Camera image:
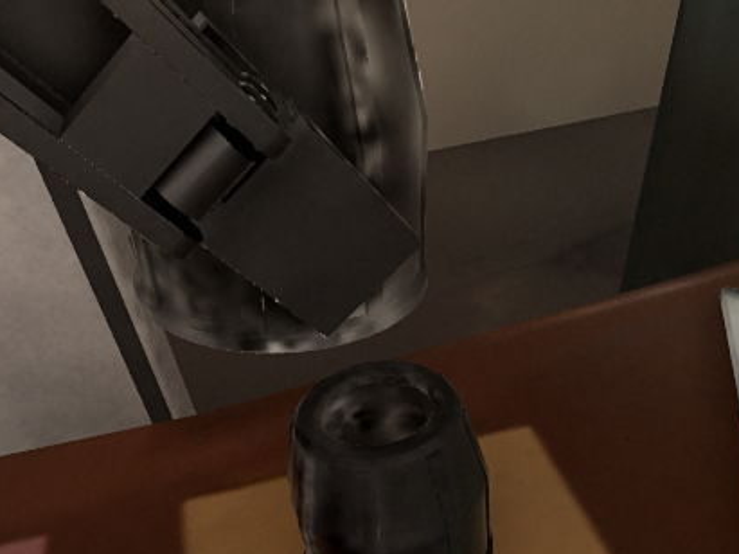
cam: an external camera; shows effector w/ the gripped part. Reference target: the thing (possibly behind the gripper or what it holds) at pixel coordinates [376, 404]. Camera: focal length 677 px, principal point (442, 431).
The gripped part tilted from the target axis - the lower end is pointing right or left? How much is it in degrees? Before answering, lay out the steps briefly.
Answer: Lower end at (287, 277)
30 mm back along its center line: (265, 78)
If it were straight, that would be at (241, 80)
The difference has a component of 24.1 px right
At about 7.39 px/mm, that's 24.1 / 7.39 = 3.3 mm
Its back end leans asin(3.3 / 30) = 6° that way, so its lower end points left
Final answer: 6° left
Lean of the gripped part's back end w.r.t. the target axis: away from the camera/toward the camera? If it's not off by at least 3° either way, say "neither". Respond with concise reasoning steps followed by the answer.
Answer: Lower end at (287, 277)
30 mm back along its center line: (265, 78)
If it were straight, that would be at (241, 80)
The difference has a component of 0.1 px away from the camera
At about 1.76 px/mm, that's 0.1 / 1.76 = 0.1 mm
Its back end leans asin(0.1 / 30) = 0° that way
Final answer: neither
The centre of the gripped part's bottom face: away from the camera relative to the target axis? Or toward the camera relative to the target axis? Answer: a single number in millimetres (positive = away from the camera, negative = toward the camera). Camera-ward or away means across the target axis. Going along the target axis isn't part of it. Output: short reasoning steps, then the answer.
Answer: Lower end at (287, 277), target at (376, 404)
Gap along the axis ≈ 32.7 mm
Pushed straight on, it lands at (321, 427)
Its miss has a component of 11.9 px toward the camera
Scale that way ≈ 3.1 px/mm
Offset = 11.9 / 3.1 = 3.8 mm
Final answer: -3.8
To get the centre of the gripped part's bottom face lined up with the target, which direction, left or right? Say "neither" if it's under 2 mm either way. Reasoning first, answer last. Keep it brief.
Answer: Lower end at (287, 277), target at (376, 404)
Gap along the axis ≈ 32.7 mm
Pushed straight on, it lands at (321, 427)
Its miss has a component of 58.6 px left
Scale that way ≈ 5.02 px/mm
Offset = 58.6 / 5.02 = 11.7 mm
Final answer: right
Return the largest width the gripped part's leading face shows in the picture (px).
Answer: 291
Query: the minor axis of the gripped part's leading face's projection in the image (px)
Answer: 132
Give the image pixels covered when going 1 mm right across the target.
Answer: 4.9
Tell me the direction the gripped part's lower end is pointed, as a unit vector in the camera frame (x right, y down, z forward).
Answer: [-0.05, 0.77, 0.63]
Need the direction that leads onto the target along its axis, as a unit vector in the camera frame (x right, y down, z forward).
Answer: [0.06, 0.75, 0.65]
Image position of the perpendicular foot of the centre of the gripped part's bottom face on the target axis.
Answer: (353, 256)
